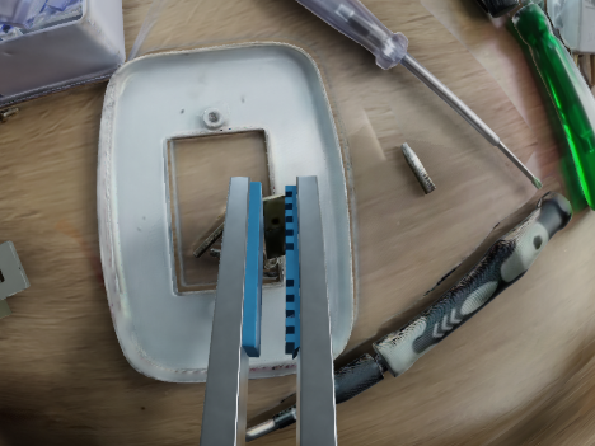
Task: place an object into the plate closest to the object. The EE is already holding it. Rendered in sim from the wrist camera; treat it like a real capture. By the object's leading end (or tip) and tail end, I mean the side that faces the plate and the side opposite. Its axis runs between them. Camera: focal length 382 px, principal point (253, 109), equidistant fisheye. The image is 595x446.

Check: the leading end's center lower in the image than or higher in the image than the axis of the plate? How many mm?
5.1 mm lower
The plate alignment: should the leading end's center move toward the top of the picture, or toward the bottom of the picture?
Up
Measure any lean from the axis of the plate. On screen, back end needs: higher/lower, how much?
Higher, 9°
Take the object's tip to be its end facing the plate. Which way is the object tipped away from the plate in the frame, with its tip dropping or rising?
rising
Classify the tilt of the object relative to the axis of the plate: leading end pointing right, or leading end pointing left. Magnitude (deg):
1 deg right
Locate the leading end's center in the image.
(274, 224)
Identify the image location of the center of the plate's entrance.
(222, 210)
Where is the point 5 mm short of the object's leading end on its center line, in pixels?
(275, 227)
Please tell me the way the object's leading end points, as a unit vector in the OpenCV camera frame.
[-0.01, 0.14, 0.99]
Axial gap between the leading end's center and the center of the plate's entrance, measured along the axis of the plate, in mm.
Unclear when looking along the axis: roughly 4 to 18 mm. A side view would settle it.
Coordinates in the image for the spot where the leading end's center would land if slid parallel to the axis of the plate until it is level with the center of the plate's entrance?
(272, 224)
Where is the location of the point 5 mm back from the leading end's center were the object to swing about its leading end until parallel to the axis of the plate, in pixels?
(275, 224)
